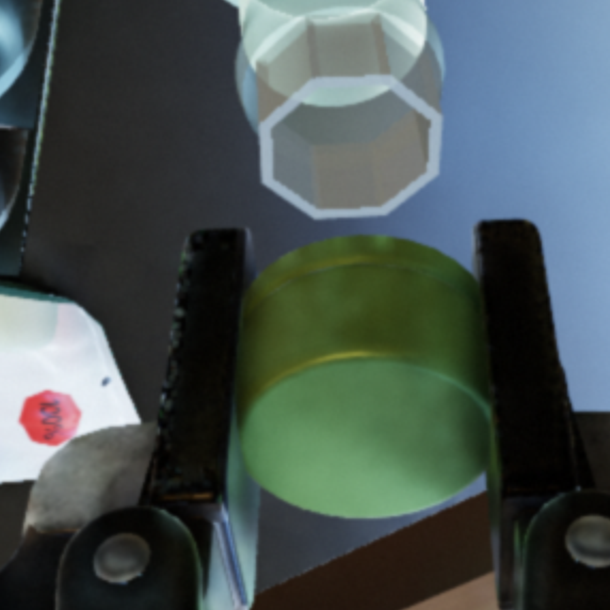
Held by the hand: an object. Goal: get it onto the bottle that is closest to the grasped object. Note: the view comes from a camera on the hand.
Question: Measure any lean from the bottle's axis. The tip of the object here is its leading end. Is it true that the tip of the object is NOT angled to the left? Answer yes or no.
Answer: yes
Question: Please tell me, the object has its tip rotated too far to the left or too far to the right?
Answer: Too far to the right.
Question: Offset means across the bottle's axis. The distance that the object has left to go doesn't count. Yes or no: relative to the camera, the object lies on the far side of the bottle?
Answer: Yes
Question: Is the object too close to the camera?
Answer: No.
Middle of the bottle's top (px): (350, 150)
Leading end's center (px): (364, 325)
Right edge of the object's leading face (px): (491, 316)
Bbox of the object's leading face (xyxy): [238, 234, 490, 406]
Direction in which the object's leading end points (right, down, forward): [-0.01, -0.68, 0.73]
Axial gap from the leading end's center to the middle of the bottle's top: 19.3 mm
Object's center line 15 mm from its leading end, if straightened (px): (378, 435)
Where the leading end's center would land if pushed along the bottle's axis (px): (349, 208)
